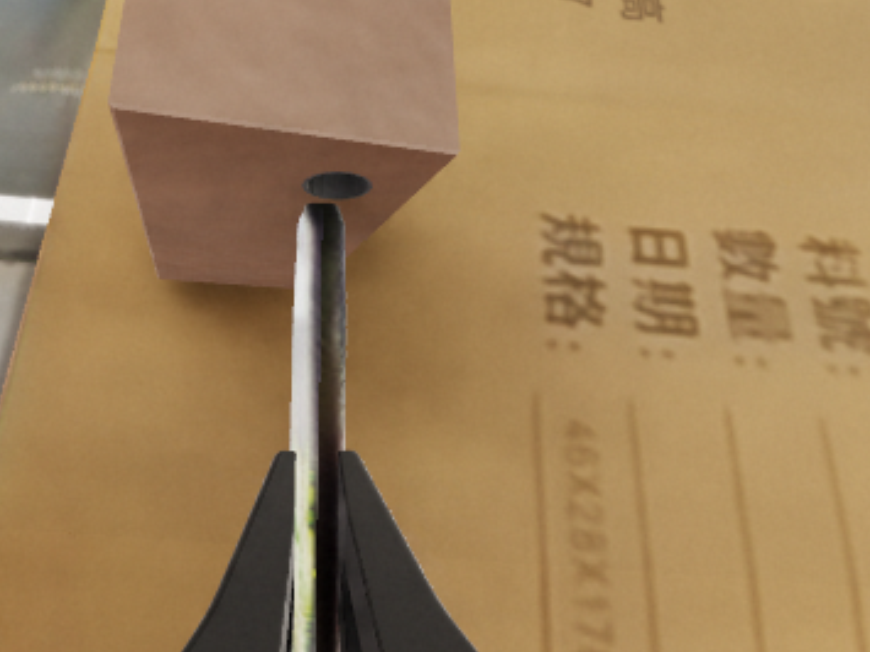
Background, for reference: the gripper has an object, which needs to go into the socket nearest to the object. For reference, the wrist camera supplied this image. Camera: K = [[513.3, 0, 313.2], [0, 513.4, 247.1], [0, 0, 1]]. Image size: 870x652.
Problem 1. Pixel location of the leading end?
[321, 203]
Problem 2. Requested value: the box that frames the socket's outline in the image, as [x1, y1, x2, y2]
[305, 172, 368, 198]
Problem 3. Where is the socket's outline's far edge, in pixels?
[336, 198]
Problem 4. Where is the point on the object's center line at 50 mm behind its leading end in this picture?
[316, 493]
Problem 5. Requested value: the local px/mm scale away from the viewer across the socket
2.4
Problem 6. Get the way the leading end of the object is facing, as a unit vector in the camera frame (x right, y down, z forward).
[0.02, -0.99, 0.10]
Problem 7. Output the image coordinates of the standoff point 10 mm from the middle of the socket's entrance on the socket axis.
[336, 242]
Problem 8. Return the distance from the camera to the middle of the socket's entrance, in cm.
8.9 cm
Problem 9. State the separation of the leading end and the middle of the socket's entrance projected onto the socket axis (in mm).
1.3 mm
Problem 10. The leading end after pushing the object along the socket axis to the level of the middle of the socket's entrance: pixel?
[322, 196]
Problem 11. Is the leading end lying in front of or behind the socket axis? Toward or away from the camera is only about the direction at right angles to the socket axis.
behind
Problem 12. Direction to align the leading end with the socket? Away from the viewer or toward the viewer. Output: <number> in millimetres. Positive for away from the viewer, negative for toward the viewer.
-4.3
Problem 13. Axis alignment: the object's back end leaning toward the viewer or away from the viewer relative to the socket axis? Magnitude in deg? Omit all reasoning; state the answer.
away, 11.0 degrees
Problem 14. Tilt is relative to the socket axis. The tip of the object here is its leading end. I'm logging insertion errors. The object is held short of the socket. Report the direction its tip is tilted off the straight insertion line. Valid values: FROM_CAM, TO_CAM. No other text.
TO_CAM
